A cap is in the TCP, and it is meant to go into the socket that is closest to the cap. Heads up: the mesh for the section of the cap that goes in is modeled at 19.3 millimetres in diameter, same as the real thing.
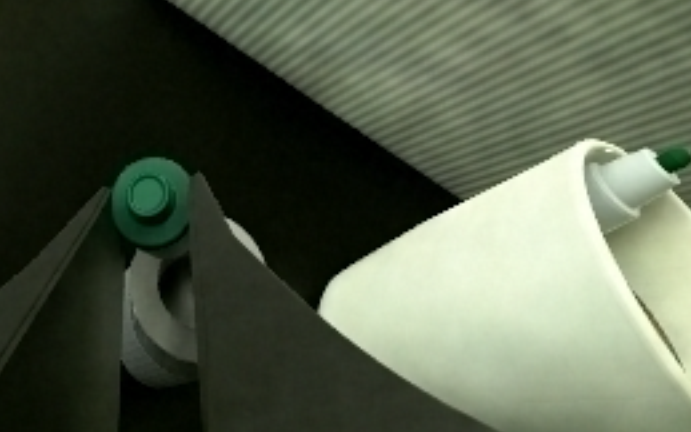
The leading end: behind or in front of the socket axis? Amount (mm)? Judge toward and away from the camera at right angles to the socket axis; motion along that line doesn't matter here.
8.5 mm behind
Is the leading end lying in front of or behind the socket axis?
Behind
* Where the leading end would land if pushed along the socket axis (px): (165, 236)
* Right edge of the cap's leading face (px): (200, 230)
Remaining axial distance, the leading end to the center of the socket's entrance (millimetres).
Hard to tell from nearly end-on: about 2 to 18 mm. A look from the side would help.
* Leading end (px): (166, 223)
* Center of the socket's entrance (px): (199, 280)
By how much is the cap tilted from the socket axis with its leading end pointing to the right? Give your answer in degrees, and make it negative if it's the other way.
9
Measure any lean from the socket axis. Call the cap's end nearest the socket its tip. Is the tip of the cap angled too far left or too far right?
Too far right
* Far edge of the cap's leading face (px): (173, 189)
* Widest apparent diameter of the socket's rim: 93 px
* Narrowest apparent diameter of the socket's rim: 84 px
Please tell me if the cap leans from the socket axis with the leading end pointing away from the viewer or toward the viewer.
Away
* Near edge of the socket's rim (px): (192, 327)
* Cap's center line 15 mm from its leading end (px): (157, 208)
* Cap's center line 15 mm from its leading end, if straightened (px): (169, 200)
